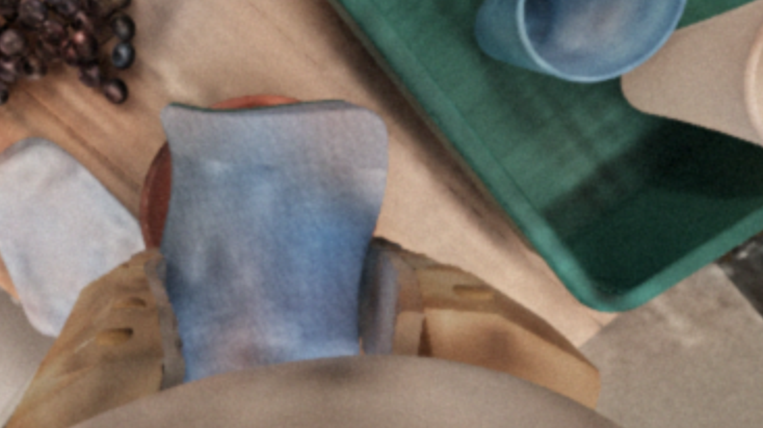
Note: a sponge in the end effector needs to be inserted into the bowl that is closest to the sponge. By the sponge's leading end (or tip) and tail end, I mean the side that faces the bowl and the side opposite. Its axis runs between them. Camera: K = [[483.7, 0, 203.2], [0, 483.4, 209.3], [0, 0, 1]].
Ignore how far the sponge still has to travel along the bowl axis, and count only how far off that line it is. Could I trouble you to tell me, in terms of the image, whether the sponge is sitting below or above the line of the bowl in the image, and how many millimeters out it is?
Above, 14.8 mm

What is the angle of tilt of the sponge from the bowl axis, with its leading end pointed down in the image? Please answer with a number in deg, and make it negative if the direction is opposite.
-3
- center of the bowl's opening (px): (256, 215)
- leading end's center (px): (262, 260)
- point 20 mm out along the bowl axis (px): (257, 224)
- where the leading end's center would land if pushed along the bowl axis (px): (254, 192)
